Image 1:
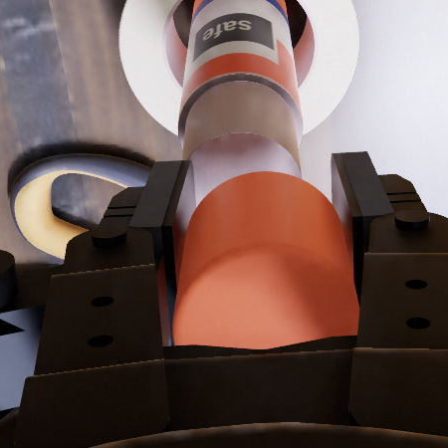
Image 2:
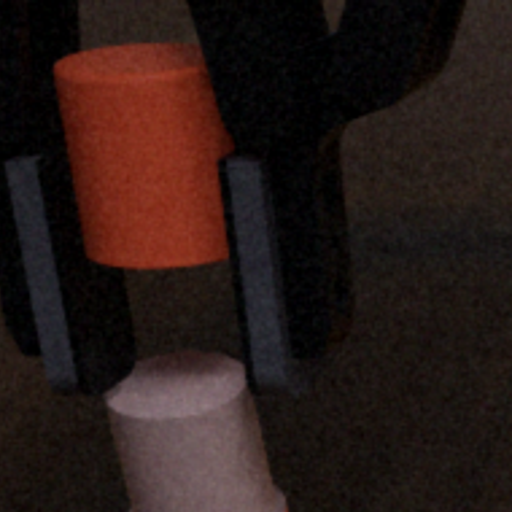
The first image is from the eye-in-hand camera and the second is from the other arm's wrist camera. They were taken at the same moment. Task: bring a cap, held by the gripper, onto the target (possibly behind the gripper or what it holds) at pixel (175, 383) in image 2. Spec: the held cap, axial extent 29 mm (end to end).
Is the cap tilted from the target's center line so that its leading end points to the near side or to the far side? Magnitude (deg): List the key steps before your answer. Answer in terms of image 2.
If it were straight, the cap would be seen about 68° from end-on
It's seen about 76° from end-on
Its rear end leans 76 - 68 = 8° to the far side, so its leading end points to the near side
Final answer: Near side, 8°
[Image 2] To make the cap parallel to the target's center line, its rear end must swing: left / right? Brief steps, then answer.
Leading end at (173, 246)
20 mm back along its center line: (151, 116)
If it were straight, that would be at (144, 122)
The difference has a component of 7.8 px right
At about 6.6 px/mm, that's 7.8 / 6.6 = 1.2 mm
Its rear end leans asin(1.2 / 20) = 3° that way, so its leading end points left
Final answer: Left
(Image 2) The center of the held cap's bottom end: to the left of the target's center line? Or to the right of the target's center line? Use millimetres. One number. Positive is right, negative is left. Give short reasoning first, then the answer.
Leading end at (173, 246), target at (175, 383)
Gap along the axis ≈ 23.0 mm
Pushed straight on, it lands at (203, 378)
Its miss has a component of 28.2 px right
Scale that way ≈ 6.17 px/mm
Offset = 28.2 / 6.17 = 4.6 mm
Final answer: +4.6
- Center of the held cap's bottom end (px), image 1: (265, 245)
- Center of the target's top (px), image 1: (241, 187)
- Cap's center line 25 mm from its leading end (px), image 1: (267, 319)
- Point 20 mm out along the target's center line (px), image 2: (148, 268)
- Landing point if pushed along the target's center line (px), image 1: (262, 177)
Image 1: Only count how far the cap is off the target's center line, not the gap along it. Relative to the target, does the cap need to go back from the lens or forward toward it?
Back from the lens, 2.1 mm.
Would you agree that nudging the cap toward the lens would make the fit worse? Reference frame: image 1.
Yes
